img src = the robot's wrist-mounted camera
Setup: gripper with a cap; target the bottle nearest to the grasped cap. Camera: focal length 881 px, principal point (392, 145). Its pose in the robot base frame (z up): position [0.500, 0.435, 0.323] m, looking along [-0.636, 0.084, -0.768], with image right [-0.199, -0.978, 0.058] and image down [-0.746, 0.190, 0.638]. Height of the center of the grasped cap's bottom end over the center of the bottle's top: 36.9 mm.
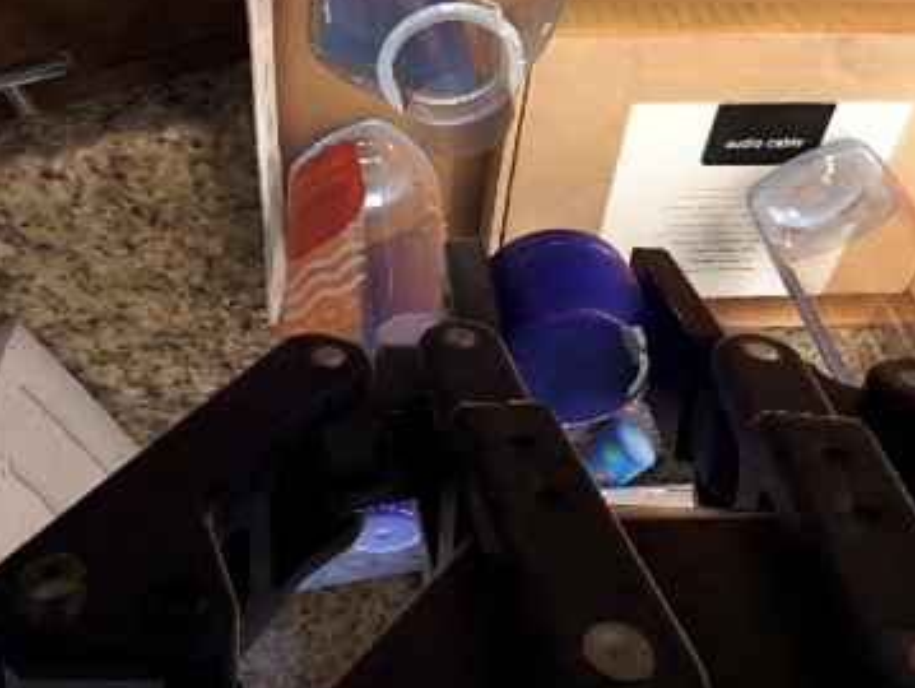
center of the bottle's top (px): (460, 118)
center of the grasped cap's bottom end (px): (551, 288)
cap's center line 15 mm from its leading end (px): (565, 345)
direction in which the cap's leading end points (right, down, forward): [0.00, -0.52, 0.85]
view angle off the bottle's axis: 39°
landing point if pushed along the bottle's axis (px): (518, 161)
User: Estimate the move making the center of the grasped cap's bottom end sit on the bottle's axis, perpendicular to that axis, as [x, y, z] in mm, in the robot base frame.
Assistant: [15.1, 10.8, 0.0]
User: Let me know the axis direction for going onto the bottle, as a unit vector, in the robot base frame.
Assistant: [0.00, 0.00, -1.00]
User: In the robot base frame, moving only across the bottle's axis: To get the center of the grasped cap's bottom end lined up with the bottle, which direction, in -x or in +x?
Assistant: +x
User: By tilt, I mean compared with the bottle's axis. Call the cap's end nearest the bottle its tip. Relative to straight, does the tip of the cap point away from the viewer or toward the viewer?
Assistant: away
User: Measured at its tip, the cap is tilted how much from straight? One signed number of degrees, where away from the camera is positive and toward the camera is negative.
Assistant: +9°
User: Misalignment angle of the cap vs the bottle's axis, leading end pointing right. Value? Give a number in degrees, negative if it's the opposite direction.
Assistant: 1
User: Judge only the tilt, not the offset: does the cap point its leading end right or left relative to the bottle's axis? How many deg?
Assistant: right, 1°
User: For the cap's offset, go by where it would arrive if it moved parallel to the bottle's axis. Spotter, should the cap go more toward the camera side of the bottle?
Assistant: Yes
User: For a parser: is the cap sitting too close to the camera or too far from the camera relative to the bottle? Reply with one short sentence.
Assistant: It is too far from the camera.
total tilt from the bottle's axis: 9°
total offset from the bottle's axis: 0.0186 m
